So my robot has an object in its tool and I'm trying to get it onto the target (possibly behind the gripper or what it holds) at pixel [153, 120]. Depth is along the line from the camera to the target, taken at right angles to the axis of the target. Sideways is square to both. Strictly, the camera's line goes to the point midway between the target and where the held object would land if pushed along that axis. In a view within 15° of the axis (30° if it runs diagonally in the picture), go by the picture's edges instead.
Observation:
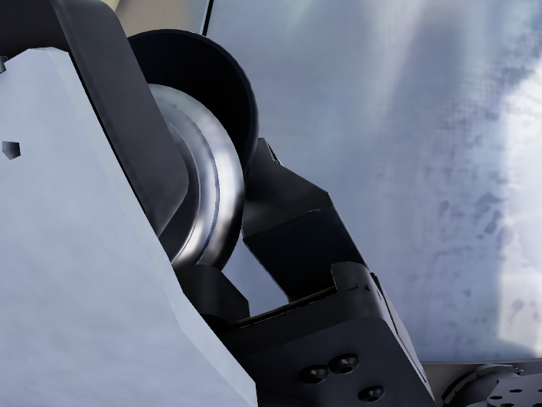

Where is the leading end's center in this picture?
[133, 196]

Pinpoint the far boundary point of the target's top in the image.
[79, 76]

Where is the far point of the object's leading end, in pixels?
[57, 142]

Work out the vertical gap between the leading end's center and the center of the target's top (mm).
8.0 mm

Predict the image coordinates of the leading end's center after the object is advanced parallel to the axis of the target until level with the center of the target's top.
[143, 200]

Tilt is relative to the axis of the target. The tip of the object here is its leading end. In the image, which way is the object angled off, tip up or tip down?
Tip up

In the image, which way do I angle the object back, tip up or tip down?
Tip down

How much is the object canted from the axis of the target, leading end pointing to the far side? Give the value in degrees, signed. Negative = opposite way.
-6

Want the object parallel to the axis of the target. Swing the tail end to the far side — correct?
No
